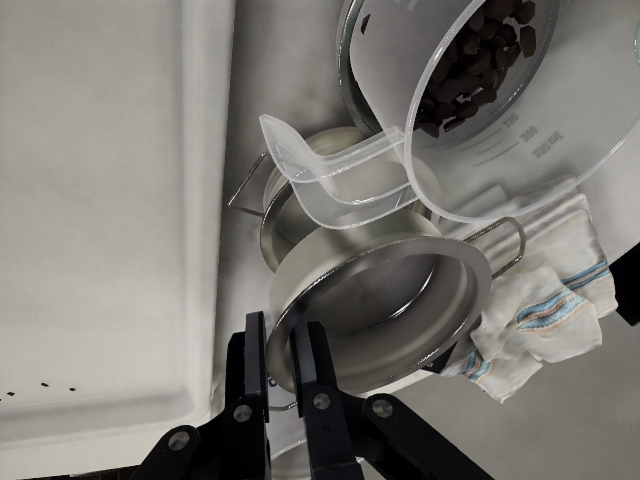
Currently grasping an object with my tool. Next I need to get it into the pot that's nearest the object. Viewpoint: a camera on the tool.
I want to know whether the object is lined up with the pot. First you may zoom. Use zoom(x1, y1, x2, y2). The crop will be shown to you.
zoom(180, 80, 570, 470)
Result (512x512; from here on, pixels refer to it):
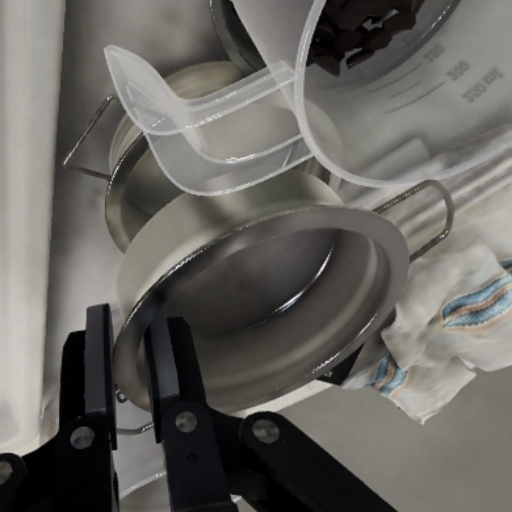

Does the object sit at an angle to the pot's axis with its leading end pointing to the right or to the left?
left

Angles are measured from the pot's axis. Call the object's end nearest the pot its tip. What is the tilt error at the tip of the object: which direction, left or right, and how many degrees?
Left, 5°

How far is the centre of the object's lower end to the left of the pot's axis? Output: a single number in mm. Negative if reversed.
+8.2
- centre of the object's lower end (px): [232, 262]
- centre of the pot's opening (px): [228, 199]
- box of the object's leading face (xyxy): [116, 164, 339, 338]
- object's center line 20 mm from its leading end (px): [255, 306]
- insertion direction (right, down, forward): [-0.23, -0.67, 0.71]
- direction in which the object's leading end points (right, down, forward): [-0.31, -0.63, 0.72]
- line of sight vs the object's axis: 52 deg
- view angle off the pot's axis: 46 deg
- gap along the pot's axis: 30.5 mm
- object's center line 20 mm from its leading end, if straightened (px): [251, 308]
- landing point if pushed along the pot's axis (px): [209, 206]
